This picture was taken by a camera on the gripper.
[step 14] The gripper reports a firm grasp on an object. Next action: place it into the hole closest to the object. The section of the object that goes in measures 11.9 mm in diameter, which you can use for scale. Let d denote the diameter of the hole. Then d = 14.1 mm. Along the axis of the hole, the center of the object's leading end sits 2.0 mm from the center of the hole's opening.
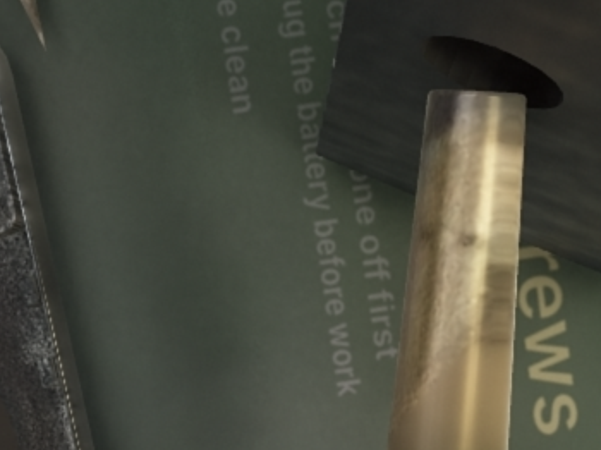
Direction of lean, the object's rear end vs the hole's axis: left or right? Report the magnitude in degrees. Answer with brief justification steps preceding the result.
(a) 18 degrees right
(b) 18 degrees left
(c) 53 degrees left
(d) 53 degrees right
Leading end at (477, 92)
30 mm back along its center line: (451, 403)
If it were straight, that would be at (357, 393)
The difference has a component of 93.5 px right
At about 10.11 px/mm, that's 93.5 / 10.11 = 9.2 mm
Its rear end leans asin(9.2 / 30) = 18° that way, so its leading end points left
Final answer: a
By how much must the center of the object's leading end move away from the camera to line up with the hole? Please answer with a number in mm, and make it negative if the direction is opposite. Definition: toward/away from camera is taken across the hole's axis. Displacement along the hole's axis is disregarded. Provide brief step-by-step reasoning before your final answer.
Leading end at (477, 92), hole at (491, 74)
Gap along the axis ≈ 2.0 mm
Pushed straight in, it lands at (485, 71)
Its miss has a component of 0.4 px closer to the camera
Scale that way ≈ 3.47 px/mm
Offset = 0.4 / 3.47 = 0.1 mm
Final answer: 0.1
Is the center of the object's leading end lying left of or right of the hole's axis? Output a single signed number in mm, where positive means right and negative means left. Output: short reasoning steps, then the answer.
Leading end at (477, 92), hole at (491, 74)
Gap along the axis ≈ 2.0 mm
Pushed straight in, it lands at (485, 71)
Its miss has a component of 6.1 px left
Scale that way ≈ 10.82 px/mm
Offset = 6.1 / 10.82 = 0.6 mm
Final answer: -0.6
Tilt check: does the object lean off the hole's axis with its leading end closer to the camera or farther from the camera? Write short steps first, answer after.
If it were straight, the object would be seen about 74° from end-on
It's seen about 88° from end-on
Its rear end leans 88 - 74 = 14° farther from the camera, so its leading end points closer to the camera
Final answer: Closer
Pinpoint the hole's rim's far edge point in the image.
(482, 95)
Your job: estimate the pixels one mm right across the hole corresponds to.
10.8
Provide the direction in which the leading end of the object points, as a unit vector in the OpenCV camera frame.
[0.05, -0.95, -0.32]
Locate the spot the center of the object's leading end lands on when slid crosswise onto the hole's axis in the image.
(482, 94)
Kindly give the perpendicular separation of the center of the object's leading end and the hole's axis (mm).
0.6
